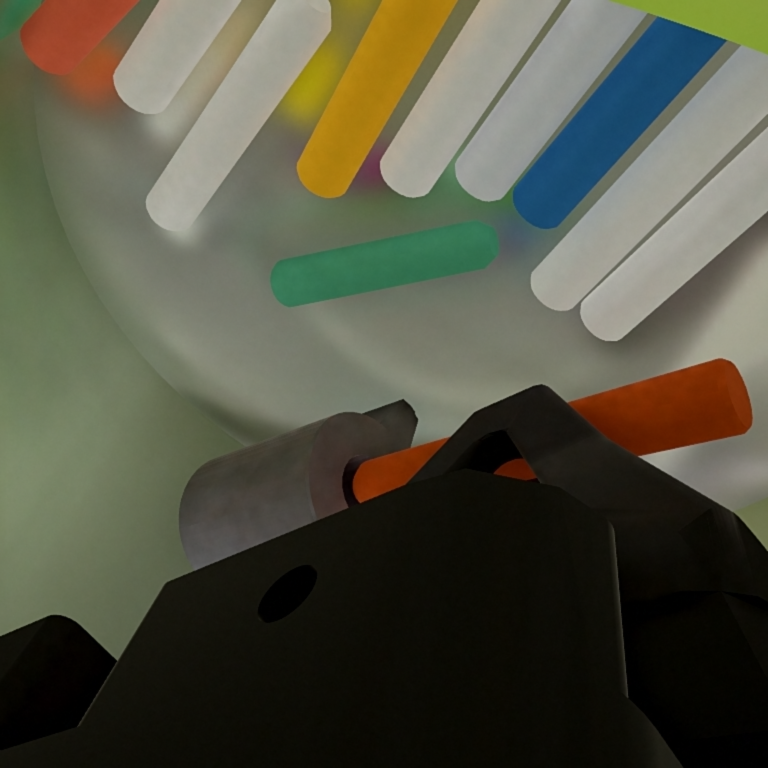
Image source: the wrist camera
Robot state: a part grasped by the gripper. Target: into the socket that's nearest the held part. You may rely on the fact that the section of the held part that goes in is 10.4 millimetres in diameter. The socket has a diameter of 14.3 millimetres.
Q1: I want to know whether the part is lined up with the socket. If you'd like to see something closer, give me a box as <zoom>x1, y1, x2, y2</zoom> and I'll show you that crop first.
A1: <zoom>290, 420, 440, 570</zoom>
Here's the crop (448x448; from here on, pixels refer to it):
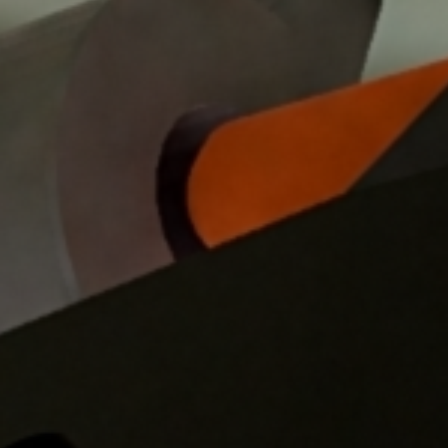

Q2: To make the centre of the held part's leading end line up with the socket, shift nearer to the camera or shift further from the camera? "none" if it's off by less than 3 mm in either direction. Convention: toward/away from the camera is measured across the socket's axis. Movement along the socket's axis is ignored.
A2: none

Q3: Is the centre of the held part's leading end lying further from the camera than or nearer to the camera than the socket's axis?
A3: Nearer
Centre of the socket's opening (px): (230, 206)
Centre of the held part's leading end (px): (222, 203)
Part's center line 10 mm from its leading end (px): (336, 175)
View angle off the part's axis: 48 degrees
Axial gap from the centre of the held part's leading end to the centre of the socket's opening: 1.3 mm
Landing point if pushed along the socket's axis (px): (207, 207)
